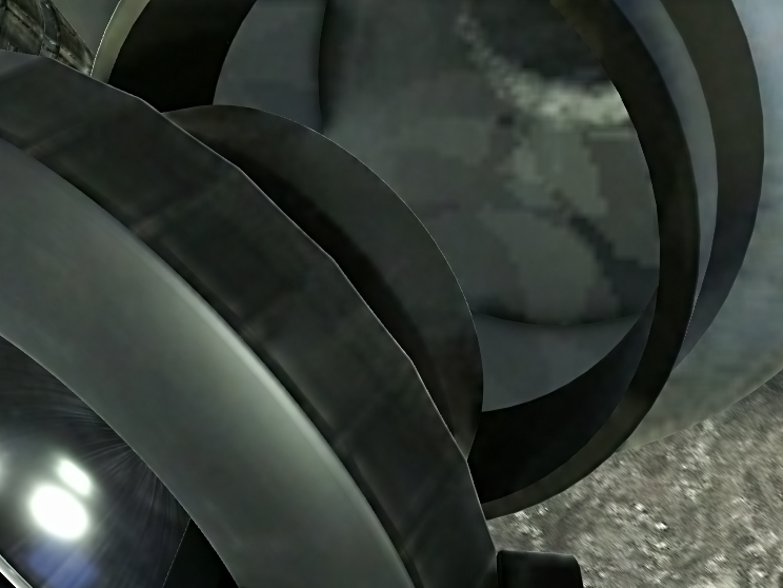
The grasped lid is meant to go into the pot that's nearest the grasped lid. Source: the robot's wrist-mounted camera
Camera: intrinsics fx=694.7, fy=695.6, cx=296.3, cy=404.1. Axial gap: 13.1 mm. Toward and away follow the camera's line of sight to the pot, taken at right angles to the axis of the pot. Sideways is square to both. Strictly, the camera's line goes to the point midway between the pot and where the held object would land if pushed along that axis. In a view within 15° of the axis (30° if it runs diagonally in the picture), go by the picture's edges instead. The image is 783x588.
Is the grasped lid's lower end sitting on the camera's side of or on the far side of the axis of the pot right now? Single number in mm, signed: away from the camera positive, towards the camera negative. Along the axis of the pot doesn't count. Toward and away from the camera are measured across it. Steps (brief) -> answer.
Leading end at (276, 331), pot at (327, 274)
Gap along the axis ≈ 13.1 mm
Pushed straight in, it lands at (317, 295)
Its miss has a component of 20.6 px away from the camera
Scale that way ≈ 5.17 px/mm
Offset = 20.6 / 5.17 = 4.0 mm
Answer: 4.0

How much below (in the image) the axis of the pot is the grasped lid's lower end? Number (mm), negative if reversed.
1.6

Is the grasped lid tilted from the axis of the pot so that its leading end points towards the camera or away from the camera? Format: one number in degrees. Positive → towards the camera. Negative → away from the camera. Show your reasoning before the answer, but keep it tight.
If it were straight, the grasped lid would be seen about 42° from end-on
It's seen about 51° from end-on
Its tail end leans 51 - 42 = 9° away from the camera, so its leading end points towards the camera
Answer: 9
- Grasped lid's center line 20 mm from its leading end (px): (186, 411)
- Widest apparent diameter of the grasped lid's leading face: 459 px
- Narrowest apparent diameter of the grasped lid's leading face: 297 px
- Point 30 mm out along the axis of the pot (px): (218, 365)
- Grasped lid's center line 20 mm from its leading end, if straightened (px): (196, 400)
